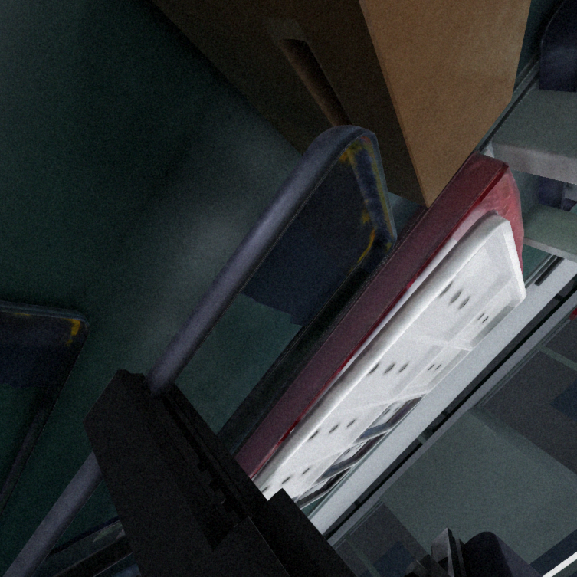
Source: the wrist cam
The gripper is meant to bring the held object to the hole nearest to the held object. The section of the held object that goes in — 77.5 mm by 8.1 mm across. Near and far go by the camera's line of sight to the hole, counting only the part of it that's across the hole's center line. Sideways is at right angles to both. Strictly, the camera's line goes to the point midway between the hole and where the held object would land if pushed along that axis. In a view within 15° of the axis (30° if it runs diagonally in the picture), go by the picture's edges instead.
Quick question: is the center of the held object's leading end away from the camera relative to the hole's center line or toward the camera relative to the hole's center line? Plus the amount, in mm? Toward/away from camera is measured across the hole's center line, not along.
toward, 3.2 mm
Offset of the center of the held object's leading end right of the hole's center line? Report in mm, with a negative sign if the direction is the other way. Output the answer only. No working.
+18.5
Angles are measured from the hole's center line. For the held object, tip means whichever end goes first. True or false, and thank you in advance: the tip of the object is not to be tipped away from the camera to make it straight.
True
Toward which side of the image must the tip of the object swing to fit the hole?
Left
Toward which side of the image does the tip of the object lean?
Right
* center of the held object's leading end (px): (378, 193)
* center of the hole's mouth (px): (344, 129)
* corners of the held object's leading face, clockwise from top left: (342, 114), (375, 123), (399, 238), (379, 229)
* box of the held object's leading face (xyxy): [342, 114, 399, 238]
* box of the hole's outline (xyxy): [272, 36, 384, 180]
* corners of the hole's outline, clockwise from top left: (272, 36), (305, 40), (384, 180), (363, 172)
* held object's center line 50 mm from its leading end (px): (274, 327)
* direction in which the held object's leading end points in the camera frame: [0.57, -0.81, -0.17]
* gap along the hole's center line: 11.8 mm
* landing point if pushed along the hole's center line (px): (405, 155)
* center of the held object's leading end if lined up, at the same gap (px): (321, 165)
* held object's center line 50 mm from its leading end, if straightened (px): (283, 328)
